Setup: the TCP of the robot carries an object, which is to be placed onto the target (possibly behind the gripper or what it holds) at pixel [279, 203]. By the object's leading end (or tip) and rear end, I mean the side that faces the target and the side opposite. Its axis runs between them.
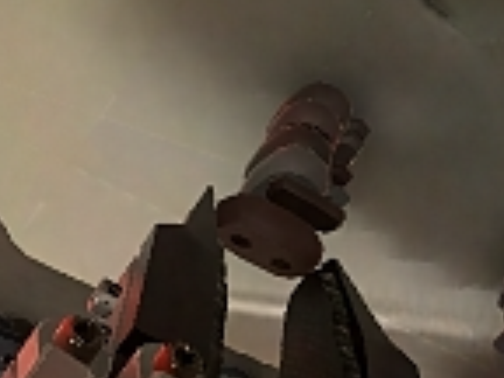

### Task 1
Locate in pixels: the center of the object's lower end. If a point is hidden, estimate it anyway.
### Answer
[272, 220]
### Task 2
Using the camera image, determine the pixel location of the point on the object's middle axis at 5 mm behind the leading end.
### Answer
[264, 242]
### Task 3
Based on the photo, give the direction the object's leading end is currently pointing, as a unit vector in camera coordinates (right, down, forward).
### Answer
[0.31, -0.81, 0.49]
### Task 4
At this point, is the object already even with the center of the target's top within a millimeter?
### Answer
no
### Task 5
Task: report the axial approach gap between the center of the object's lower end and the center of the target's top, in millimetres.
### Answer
7
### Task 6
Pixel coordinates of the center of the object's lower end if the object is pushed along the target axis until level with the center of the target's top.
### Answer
[279, 194]
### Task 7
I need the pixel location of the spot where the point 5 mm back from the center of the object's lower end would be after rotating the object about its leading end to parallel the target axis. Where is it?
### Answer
[267, 240]
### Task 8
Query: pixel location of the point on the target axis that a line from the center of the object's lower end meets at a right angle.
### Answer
[272, 229]
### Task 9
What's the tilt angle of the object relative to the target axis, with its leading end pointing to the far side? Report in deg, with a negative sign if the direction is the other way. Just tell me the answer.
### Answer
-12
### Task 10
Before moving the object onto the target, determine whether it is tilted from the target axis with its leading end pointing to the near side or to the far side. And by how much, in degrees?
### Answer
12° to the near side
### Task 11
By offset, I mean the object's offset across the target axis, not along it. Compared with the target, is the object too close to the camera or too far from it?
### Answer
Too close
